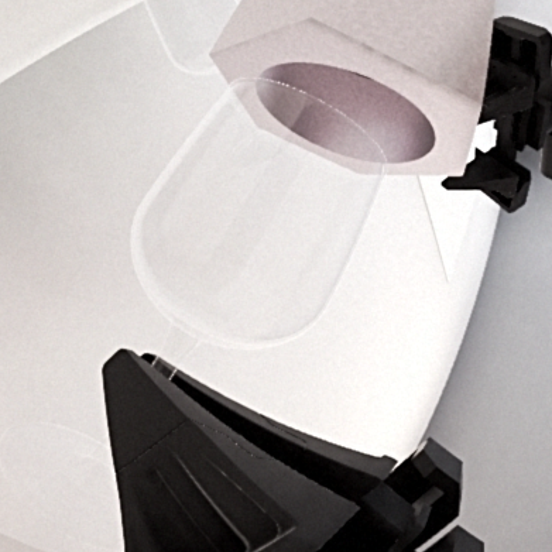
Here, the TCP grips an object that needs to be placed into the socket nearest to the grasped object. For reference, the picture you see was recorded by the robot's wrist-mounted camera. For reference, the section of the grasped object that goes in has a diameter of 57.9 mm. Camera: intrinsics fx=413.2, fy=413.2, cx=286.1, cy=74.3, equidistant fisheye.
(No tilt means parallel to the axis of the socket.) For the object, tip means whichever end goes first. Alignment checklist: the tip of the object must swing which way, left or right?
left
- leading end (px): [305, 134]
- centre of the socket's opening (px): [342, 120]
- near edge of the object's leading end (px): [316, 95]
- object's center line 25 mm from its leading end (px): [264, 205]
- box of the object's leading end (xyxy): [228, 75, 388, 180]
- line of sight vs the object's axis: 70°
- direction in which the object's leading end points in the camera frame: [0.48, -0.76, 0.44]
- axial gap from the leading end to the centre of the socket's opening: 9.2 mm
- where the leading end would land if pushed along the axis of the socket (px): [315, 108]
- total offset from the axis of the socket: 9.2 mm
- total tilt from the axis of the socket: 7°
